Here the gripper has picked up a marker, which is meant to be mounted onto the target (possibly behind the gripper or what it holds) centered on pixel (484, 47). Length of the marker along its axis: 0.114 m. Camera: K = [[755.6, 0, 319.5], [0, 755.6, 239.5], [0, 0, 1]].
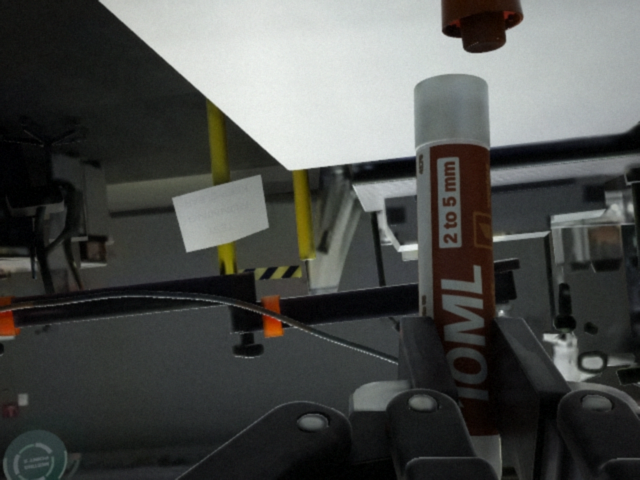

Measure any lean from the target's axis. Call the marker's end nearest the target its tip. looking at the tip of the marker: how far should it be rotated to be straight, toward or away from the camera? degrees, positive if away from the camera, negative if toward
-9°

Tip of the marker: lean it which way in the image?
Left

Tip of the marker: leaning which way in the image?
Right

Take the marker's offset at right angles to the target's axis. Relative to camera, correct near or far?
Near

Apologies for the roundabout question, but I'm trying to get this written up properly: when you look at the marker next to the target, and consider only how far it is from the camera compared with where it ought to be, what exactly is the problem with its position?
It's too far from the camera

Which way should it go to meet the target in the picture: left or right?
Right
